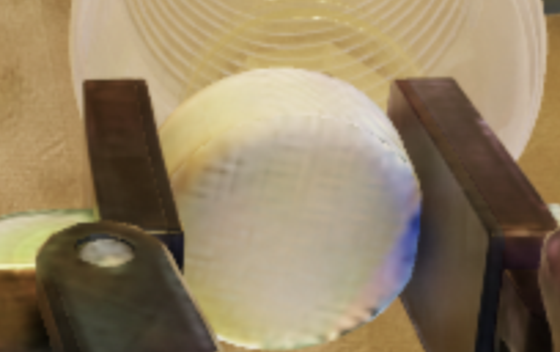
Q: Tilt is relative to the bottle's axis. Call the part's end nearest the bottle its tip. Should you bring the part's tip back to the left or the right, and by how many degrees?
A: The right, 10°
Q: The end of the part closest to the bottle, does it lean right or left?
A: It leans left.
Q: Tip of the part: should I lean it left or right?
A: Right.
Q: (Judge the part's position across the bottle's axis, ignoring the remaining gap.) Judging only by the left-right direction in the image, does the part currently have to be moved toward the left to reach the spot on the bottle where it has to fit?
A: No
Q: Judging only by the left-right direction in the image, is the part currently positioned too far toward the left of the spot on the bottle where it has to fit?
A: Yes
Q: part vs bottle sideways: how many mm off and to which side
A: 4 mm, left
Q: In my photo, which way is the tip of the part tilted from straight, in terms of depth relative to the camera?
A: Toward the camera
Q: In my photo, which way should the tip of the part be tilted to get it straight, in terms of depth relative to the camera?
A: Away from the camera
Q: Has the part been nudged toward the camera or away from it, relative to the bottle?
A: Away from it
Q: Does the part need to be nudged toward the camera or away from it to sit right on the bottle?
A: Toward it
